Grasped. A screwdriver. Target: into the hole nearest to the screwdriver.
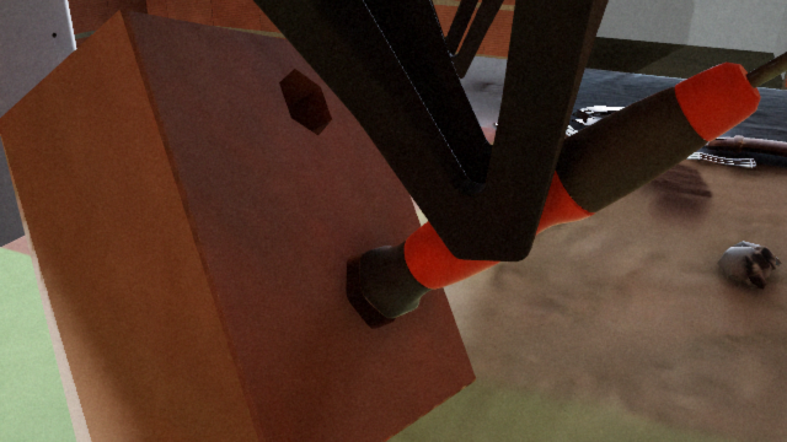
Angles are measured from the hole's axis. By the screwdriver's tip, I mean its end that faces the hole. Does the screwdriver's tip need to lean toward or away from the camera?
It needs to lean toward the camera.

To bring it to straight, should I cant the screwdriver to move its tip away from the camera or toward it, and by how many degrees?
Tip toward the camera, 4°

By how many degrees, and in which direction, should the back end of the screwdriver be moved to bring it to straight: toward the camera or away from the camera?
4°, away from the camera

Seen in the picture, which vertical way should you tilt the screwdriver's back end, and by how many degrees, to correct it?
Down, 7°

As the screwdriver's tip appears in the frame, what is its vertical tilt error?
Tip tilted down
